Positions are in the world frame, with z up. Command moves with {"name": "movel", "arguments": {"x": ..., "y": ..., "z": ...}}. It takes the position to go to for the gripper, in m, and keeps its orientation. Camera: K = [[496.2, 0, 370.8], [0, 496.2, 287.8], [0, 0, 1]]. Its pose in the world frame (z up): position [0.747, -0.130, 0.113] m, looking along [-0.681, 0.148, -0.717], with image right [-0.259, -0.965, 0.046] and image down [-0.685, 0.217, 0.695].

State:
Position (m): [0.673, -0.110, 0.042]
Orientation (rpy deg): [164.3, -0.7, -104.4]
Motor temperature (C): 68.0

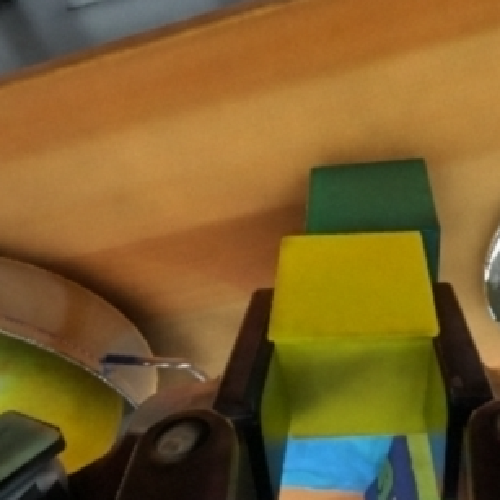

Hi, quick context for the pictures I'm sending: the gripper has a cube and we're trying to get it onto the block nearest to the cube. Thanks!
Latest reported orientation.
[164.3, -0.7, -104.4]
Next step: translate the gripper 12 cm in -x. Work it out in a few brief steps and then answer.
Now at [0.673, -0.110, 0.042]
Move by [-0.120, 0.000, 0.000]
x: 0.673 - 0.120 = 0.553
y: -0.110 + 0.000 = -0.110
z: 0.042 + 0.000 = 0.042
Answer: {"name": "movel", "arguments": {"x": 0.553, "y": -0.110, "z": 0.042}}
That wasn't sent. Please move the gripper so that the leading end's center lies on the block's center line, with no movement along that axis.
{"name": "movel", "arguments": {"x": 0.671, "y": -0.115, "z": 0.042}}
